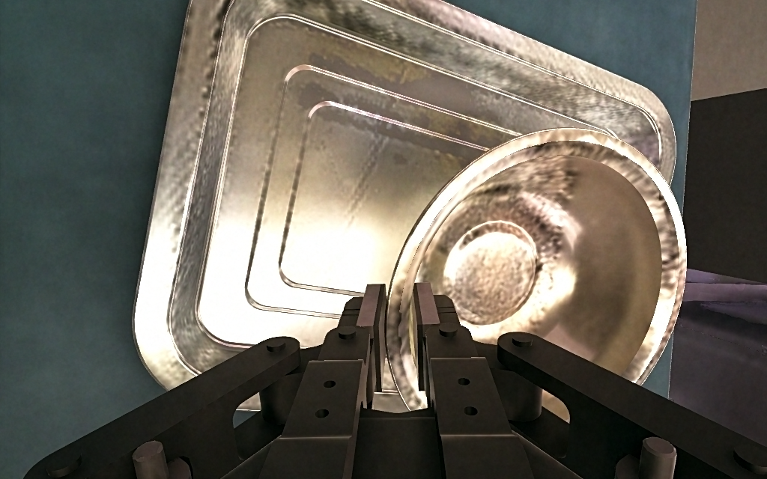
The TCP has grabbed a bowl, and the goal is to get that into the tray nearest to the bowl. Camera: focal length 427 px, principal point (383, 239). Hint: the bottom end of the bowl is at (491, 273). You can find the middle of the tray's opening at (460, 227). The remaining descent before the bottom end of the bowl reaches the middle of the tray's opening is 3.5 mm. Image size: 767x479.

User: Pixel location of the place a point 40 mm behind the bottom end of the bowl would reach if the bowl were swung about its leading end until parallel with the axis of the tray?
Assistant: (551, 294)
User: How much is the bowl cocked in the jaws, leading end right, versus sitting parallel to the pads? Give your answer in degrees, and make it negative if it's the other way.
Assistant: -19
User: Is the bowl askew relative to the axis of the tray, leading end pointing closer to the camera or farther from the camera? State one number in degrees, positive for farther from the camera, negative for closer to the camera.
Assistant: 1
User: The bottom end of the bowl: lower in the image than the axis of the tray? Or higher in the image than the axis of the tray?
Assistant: lower
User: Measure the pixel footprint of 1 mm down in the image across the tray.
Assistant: 2.2
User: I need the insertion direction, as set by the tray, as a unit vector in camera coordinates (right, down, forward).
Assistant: [-0.33, -0.13, 0.93]
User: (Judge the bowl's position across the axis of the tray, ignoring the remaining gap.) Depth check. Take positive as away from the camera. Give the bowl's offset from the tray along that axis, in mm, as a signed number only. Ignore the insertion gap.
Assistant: +21.1
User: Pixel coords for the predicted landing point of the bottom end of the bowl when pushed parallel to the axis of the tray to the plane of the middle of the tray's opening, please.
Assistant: (487, 272)
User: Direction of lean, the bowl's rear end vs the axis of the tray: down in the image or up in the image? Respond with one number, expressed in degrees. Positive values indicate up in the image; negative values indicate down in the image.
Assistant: -6
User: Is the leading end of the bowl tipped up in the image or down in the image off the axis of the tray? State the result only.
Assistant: up
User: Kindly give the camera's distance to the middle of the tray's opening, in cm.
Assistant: 19.8 cm
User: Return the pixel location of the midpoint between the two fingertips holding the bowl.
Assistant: (399, 315)
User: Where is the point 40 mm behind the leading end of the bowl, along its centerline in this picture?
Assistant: (547, 304)
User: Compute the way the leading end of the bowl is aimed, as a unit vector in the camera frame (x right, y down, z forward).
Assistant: [-0.29, -0.22, 0.93]
